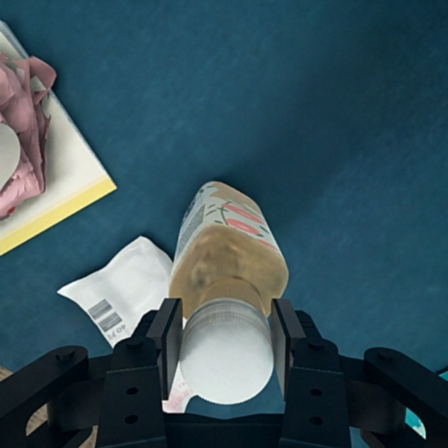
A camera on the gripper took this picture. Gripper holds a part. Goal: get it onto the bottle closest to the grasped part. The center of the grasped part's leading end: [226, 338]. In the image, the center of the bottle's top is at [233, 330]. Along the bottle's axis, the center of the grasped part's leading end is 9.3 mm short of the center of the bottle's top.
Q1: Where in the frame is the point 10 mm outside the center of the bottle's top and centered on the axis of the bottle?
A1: [235, 344]
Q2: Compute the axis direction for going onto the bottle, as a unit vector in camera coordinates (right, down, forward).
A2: [-0.04, -0.30, 0.95]
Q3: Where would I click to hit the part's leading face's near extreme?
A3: [222, 297]
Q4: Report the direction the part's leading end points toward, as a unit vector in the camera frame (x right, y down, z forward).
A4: [0.01, -0.20, 0.98]
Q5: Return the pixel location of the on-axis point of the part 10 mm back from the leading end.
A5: [226, 351]
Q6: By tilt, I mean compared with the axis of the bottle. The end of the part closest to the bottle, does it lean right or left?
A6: It leans right.
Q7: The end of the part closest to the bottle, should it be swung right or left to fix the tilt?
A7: It should be swung left.
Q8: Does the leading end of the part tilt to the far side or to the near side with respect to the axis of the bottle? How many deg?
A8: 6 deg to the far side
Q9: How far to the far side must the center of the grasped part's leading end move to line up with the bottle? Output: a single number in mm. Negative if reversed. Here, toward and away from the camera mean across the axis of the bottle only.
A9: +3
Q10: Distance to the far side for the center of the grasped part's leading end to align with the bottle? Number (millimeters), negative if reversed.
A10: +3
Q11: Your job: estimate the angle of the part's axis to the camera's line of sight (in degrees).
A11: 29
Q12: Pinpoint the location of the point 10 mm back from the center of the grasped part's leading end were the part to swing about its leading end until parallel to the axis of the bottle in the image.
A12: [227, 353]
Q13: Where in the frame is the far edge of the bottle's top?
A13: [236, 360]
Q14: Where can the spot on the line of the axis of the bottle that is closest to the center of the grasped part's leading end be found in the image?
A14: [235, 343]
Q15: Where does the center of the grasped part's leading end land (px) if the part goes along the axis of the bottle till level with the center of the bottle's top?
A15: [225, 326]
